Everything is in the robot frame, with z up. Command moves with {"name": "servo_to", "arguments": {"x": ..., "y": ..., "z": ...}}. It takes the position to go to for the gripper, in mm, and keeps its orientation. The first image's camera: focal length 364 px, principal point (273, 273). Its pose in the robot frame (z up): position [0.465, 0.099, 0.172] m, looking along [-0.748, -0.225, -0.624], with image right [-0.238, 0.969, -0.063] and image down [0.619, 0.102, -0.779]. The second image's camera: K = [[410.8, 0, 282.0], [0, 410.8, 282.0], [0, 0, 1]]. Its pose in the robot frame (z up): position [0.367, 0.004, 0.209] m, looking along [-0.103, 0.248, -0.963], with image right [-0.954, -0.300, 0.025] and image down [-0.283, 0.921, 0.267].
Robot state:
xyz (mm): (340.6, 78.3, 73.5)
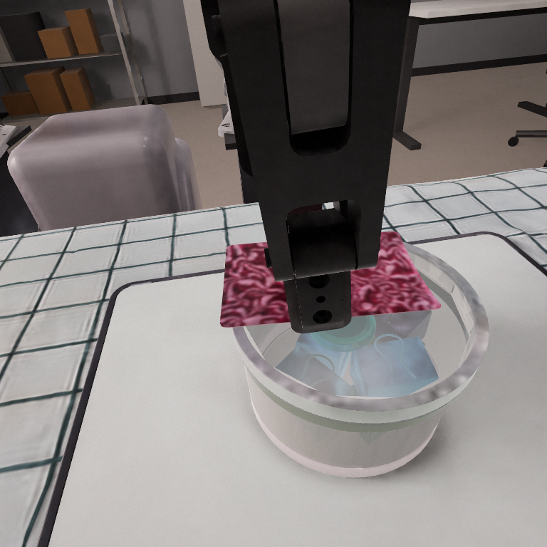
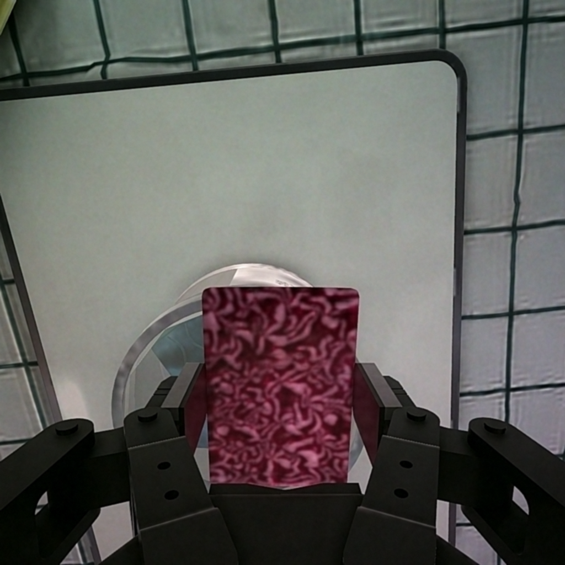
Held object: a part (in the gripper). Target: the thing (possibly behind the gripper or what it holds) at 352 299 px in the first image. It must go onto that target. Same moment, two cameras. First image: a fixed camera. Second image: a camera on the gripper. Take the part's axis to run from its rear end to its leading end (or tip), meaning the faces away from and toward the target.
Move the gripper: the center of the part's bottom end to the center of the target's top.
{"name": "servo_to", "arguments": {"x": 350.9, "y": 93.0, "z": 72.6}}
